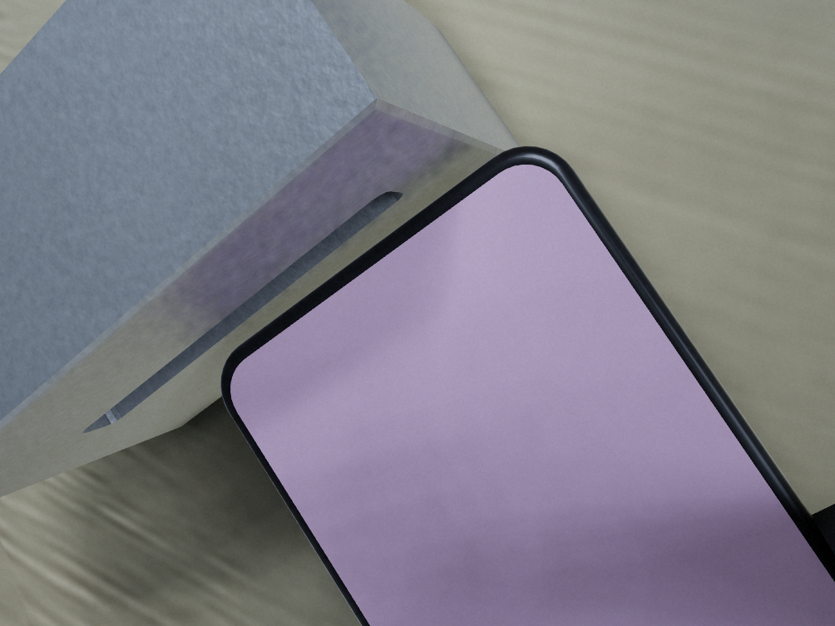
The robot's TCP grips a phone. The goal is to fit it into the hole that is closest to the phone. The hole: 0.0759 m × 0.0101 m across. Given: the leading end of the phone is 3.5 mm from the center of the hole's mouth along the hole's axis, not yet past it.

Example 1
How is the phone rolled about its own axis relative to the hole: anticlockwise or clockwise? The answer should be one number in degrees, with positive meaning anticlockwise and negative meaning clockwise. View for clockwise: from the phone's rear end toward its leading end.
-3
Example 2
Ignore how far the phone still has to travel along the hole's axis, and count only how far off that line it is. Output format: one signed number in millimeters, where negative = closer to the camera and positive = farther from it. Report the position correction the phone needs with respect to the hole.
4.6
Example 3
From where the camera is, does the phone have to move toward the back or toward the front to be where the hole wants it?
back
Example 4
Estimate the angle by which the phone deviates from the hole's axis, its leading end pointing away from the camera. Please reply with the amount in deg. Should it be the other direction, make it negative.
-1
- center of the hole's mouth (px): (231, 322)
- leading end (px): (363, 256)
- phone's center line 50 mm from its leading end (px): (524, 504)
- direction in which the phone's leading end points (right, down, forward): [-0.54, -0.83, 0.08]
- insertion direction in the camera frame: [-0.55, -0.83, 0.10]
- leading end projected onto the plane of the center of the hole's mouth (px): (352, 240)
